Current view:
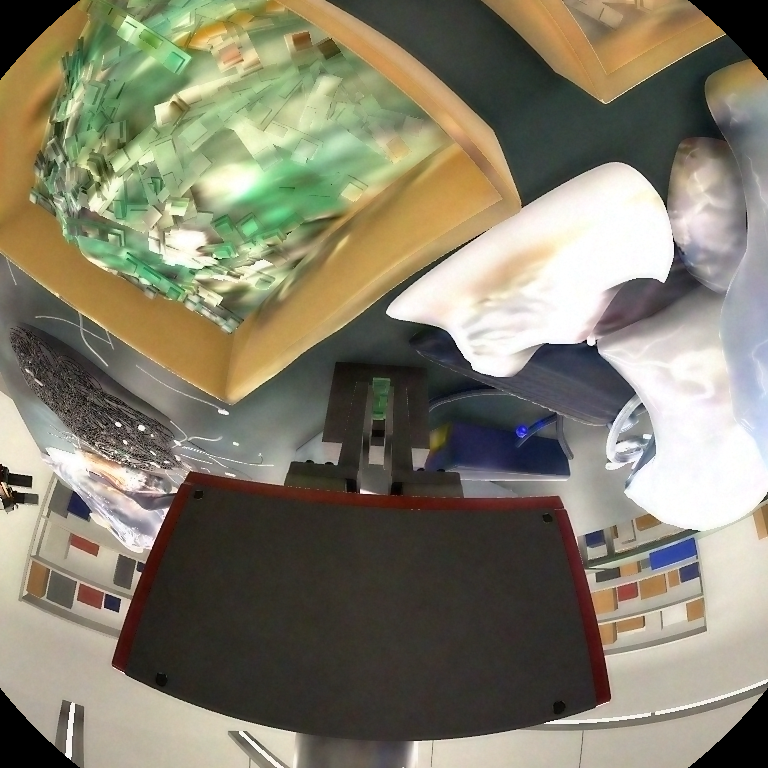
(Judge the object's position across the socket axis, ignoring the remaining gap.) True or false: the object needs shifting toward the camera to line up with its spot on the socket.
False
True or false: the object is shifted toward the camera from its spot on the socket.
True
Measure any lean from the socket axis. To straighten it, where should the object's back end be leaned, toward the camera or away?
It should be leaned away from the camera.
